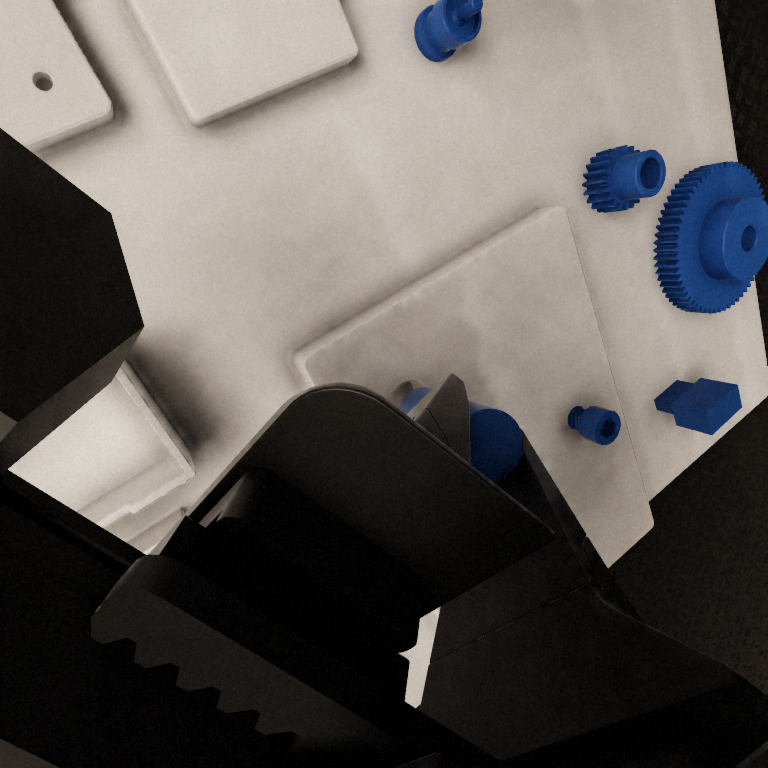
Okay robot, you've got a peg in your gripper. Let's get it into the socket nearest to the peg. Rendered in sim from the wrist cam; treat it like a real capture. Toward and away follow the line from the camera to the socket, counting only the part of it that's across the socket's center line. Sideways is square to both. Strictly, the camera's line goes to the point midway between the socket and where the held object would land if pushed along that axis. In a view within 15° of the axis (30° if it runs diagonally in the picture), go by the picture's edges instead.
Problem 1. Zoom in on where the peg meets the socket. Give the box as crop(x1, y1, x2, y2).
crop(360, 270, 660, 570)
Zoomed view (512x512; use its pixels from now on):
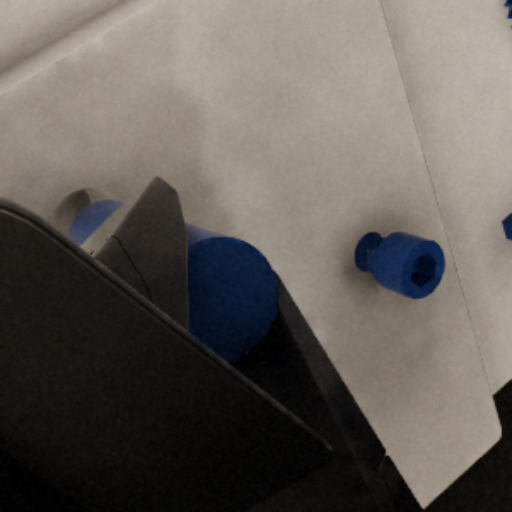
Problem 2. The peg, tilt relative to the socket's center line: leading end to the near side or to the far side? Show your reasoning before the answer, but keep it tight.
If it were straight, the peg would be seen about 34° from end-on
It's seen about 18° from end-on
Its rear end leans 34 - 18 = 16° to the near side, so its leading end points to the far side
So: far side
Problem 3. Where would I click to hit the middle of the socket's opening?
[88, 232]
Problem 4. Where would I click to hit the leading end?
[108, 244]
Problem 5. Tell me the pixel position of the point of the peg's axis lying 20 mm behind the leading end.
[144, 262]
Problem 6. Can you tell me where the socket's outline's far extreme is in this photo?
[122, 249]
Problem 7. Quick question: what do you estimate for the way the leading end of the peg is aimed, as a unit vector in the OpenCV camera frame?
[-0.21, -0.09, 0.97]
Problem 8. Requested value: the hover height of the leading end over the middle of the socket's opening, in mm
7.5
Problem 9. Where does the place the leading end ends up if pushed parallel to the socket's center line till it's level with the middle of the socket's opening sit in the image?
[88, 234]
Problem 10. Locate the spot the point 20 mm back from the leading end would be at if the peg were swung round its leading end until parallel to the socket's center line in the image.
[172, 274]
